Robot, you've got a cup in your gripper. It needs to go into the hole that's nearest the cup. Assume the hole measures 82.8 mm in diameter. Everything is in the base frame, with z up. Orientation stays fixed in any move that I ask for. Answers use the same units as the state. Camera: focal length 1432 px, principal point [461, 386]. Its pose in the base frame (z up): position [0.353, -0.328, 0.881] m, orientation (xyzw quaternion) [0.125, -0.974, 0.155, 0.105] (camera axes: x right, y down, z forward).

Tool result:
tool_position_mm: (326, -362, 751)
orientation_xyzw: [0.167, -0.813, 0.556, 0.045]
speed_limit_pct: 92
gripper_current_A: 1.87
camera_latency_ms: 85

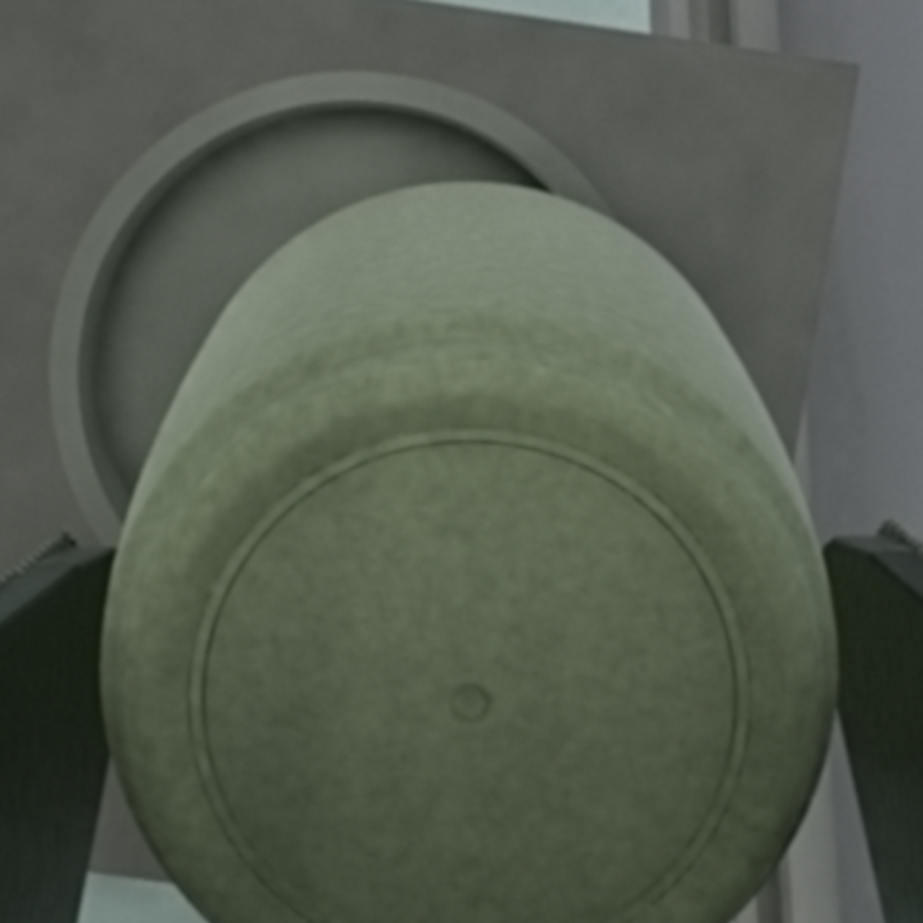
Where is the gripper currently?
(326, -362, 751)

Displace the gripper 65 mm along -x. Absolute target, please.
(261, -362, 751)
